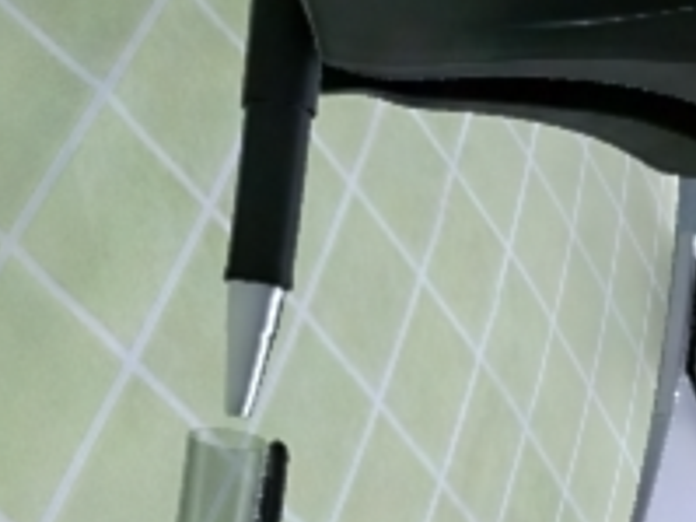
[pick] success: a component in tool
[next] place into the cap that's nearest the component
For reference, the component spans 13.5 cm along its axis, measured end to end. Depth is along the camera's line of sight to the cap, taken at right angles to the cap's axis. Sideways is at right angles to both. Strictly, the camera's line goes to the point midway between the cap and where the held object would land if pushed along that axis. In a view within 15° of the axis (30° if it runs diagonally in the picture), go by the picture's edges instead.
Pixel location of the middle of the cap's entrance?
(227, 438)
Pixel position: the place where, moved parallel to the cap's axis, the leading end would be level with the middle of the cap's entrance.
(234, 436)
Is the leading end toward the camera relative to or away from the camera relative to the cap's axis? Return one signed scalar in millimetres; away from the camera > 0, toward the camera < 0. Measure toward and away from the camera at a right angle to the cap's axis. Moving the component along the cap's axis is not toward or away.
1.5
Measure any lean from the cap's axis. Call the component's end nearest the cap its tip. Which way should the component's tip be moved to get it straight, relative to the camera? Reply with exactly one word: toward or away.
away
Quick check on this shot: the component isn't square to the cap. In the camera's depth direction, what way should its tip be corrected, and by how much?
Away from the camera, 11°
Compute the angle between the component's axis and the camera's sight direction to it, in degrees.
88°
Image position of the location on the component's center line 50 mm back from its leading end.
(287, 9)
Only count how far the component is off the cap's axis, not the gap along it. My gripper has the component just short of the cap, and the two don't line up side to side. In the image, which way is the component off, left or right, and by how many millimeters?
Right, 0.7 mm
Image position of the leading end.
(237, 416)
